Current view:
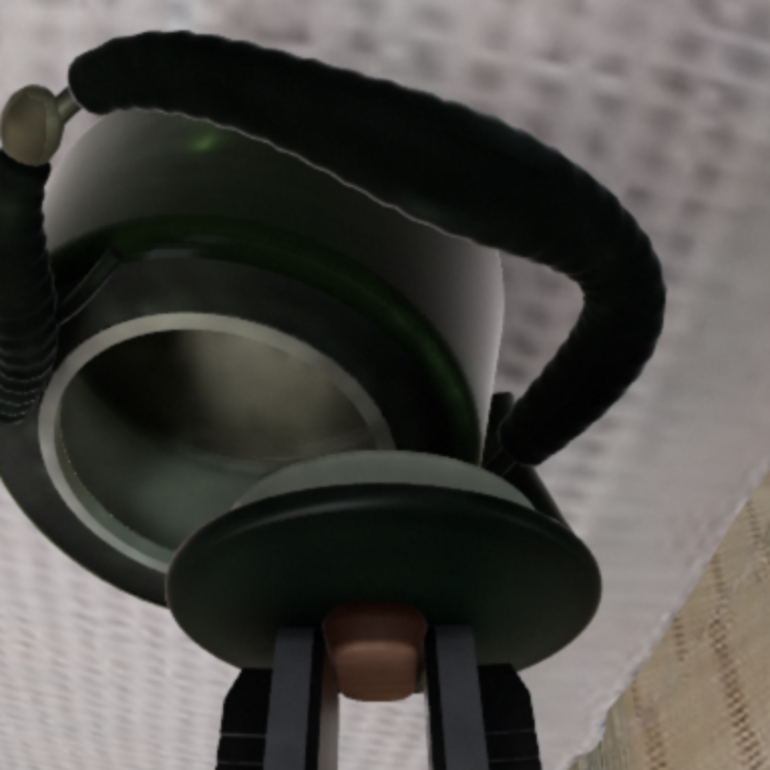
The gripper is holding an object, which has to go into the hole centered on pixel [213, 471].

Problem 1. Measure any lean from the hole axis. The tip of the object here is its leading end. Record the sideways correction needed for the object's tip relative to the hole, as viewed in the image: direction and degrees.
Right, 3.6°
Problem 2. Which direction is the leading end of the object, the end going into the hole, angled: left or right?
left
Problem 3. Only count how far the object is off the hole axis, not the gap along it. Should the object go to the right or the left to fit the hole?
It should go to the left.
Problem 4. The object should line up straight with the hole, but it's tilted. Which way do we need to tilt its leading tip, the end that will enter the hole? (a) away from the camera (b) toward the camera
a
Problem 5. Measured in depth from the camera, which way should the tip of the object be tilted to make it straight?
Away from the camera
